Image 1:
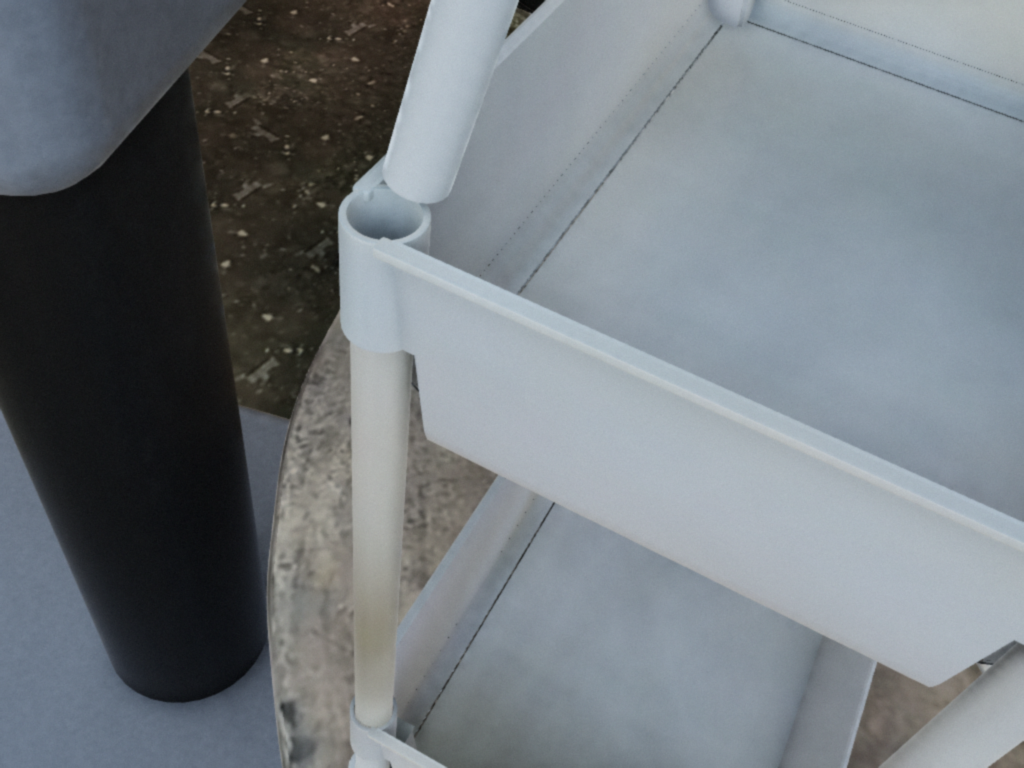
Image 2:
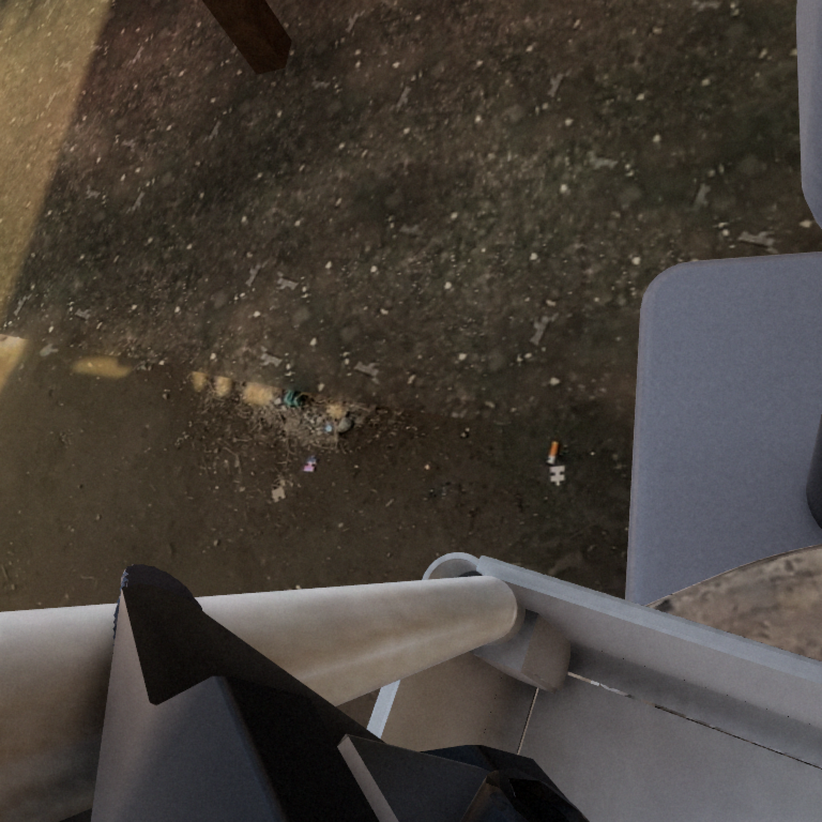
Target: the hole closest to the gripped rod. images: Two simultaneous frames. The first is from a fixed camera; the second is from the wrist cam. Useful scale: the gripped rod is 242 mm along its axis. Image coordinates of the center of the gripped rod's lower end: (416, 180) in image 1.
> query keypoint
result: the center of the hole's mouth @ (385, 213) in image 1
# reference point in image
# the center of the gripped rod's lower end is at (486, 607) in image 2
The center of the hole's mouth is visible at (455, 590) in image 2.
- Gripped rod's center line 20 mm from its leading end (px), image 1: (443, 98)
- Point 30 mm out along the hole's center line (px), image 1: (388, 82)
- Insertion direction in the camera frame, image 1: [-0.11, 0.64, 0.76]
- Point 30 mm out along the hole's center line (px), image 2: (407, 565)
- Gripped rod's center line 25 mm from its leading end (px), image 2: (455, 615)
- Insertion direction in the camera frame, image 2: [0.38, 0.37, 0.85]
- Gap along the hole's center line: 2.8 mm
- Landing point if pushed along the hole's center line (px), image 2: (490, 609)
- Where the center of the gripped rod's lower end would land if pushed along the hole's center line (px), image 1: (416, 191)
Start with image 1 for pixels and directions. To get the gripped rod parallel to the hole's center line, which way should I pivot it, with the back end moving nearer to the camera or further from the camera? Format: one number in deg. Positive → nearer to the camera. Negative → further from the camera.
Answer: 0
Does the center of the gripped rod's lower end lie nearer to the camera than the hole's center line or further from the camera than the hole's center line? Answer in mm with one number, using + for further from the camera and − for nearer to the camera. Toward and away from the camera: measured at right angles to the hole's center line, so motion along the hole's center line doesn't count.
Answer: +7.4
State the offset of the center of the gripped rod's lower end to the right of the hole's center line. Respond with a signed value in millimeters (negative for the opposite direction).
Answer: +6.0
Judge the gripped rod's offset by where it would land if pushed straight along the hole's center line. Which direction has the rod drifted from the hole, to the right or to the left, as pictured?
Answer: It has drifted to the right.
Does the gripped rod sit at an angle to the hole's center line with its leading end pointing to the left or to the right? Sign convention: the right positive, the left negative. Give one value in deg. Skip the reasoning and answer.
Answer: -12
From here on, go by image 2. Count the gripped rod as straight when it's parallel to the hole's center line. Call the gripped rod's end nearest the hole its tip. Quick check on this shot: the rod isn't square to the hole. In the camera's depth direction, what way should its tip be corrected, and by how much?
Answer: Toward the camera, 8°
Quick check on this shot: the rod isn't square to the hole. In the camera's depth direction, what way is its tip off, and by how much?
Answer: Away from the camera, 8°
